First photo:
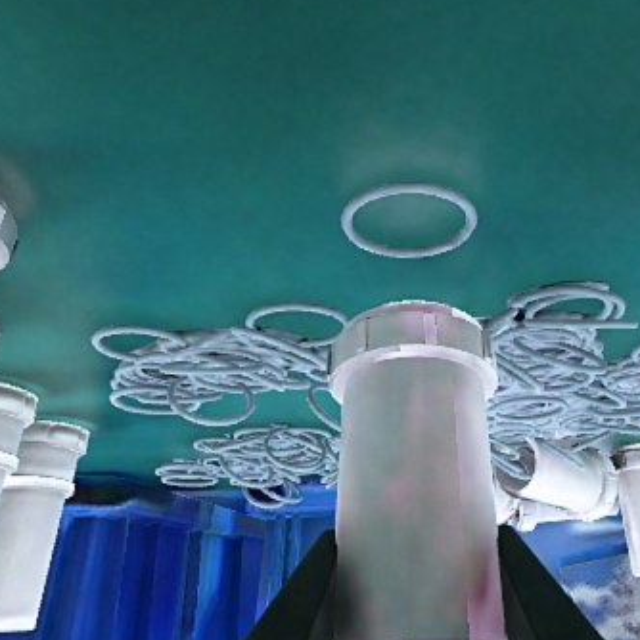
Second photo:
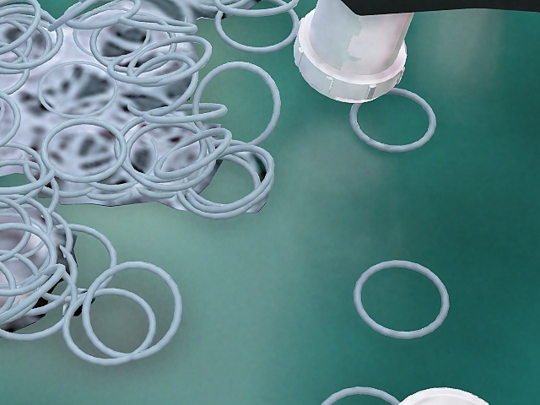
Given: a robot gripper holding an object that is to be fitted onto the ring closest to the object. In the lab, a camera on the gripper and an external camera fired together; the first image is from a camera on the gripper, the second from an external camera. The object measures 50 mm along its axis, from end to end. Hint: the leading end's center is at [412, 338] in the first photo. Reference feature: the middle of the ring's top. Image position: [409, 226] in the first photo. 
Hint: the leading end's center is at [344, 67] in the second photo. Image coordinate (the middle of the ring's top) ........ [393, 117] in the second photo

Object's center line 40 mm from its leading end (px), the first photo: [417, 576]
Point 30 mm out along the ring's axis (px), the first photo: [413, 392]
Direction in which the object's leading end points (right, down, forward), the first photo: [-0.02, -0.77, 0.64]
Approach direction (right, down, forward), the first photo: [-0.03, -0.86, 0.51]
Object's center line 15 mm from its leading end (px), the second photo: [357, 29]
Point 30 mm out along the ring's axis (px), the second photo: [406, 38]
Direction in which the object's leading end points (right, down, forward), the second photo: [-0.20, 0.61, 0.77]
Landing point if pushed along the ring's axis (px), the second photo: [339, 106]
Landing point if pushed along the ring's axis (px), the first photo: [410, 266]

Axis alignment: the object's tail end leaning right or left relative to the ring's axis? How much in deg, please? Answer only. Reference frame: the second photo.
Right, 9 deg

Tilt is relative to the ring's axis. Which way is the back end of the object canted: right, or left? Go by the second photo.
It's canted right.

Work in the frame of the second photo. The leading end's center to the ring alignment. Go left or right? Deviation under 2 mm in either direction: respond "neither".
Right

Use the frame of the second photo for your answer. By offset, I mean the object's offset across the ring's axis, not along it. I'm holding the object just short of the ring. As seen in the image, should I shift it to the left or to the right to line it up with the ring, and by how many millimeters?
To the right, 15.4 mm

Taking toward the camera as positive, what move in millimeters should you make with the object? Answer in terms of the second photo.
1.3 mm

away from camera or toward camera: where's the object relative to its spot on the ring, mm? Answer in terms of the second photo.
away from camera, 1.3 mm

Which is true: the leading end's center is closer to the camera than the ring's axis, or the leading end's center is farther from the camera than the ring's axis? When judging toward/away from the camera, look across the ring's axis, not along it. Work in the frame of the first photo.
Farther
